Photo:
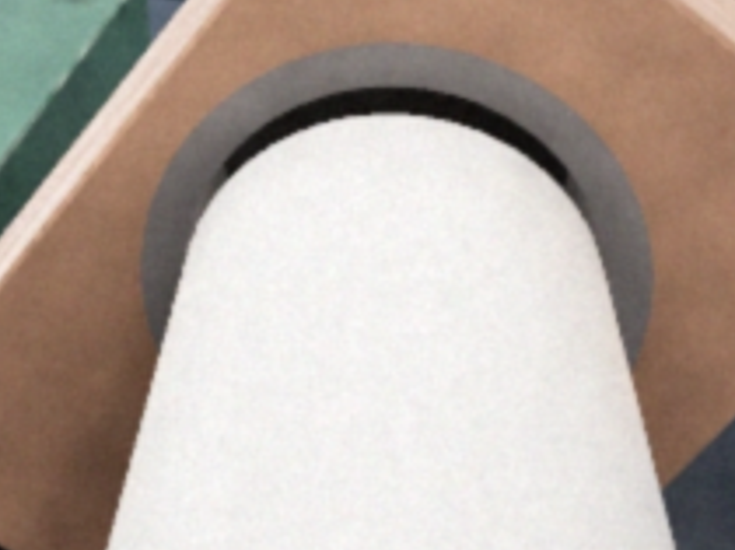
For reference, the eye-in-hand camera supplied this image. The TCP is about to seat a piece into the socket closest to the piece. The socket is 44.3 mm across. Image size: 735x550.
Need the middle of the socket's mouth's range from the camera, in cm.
14.9 cm

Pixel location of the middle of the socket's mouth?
x=393, y=284

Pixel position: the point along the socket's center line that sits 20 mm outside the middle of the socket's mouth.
x=392, y=397

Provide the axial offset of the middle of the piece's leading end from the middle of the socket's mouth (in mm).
2.5 mm

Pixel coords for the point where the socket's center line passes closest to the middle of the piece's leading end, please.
x=393, y=296

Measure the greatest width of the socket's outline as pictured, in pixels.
423 px

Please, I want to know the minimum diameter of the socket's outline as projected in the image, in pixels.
378 px

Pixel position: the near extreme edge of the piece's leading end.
x=394, y=109

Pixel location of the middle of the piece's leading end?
x=392, y=300

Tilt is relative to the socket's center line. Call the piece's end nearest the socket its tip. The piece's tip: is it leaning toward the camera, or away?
toward

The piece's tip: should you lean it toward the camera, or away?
away

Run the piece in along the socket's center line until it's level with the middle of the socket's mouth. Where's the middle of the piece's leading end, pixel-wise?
x=392, y=288
